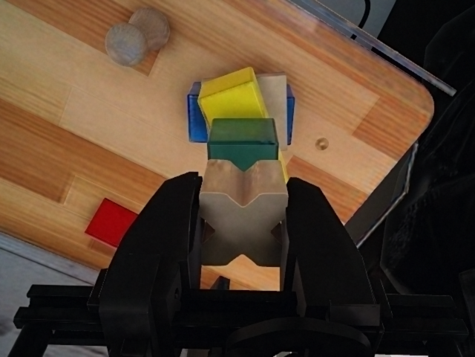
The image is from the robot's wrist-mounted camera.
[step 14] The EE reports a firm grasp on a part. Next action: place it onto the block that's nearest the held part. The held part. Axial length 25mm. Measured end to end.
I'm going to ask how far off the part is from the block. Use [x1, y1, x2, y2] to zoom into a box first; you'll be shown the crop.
[110, 50, 330, 270]
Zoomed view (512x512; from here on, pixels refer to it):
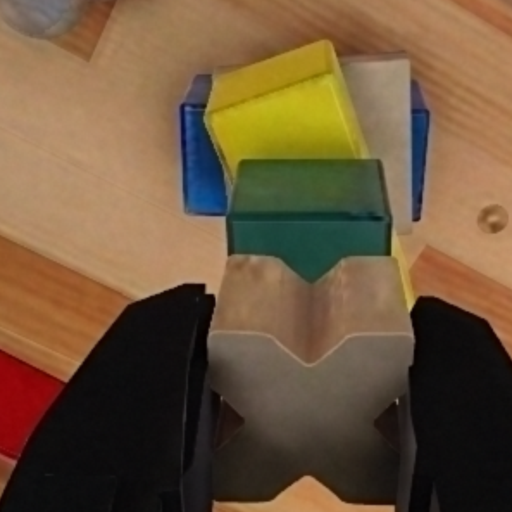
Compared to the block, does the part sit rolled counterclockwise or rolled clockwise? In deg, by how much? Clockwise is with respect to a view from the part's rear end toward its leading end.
1° clockwise
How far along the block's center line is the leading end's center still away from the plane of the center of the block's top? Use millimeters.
31.8 mm
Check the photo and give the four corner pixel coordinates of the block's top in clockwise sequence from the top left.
(224, 215), (393, 215), (387, 356), (231, 356)
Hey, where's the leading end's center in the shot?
(310, 332)
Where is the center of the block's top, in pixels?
(309, 288)
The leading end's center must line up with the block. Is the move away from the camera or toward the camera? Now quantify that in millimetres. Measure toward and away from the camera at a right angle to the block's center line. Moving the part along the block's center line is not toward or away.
9.7 mm away
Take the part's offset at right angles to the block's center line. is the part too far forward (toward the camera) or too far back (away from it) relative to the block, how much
too far forward, 9.7 mm
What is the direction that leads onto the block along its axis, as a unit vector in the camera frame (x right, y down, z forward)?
[0.02, -0.48, 0.88]
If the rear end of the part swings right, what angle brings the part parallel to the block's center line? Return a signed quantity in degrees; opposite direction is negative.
0
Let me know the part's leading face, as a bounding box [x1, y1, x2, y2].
[224, 252, 399, 406]
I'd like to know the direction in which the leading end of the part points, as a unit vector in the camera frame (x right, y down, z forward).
[0.02, -0.41, 0.91]
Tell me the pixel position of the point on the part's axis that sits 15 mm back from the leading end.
(309, 382)
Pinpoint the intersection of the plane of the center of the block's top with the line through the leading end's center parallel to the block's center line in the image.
(311, 240)
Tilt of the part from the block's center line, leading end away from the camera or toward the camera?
Away
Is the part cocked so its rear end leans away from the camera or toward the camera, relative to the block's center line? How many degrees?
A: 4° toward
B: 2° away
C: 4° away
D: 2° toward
A
